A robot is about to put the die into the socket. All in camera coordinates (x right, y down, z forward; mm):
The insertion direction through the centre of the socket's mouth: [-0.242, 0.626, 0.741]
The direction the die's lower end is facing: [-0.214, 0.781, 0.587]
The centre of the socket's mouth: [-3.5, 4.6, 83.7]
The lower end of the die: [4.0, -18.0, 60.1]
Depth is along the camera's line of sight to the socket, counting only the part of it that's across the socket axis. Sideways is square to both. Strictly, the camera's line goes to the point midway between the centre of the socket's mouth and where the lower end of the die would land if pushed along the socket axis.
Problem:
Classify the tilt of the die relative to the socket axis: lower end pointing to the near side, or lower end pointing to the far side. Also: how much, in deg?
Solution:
12.0° to the near side
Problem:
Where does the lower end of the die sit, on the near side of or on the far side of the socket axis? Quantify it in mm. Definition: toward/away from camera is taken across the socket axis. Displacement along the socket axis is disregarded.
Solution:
1.8 mm to the far side
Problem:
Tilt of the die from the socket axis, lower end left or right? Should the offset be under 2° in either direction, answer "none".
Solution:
Right
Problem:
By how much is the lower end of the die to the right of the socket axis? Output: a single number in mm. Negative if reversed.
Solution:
-1.1
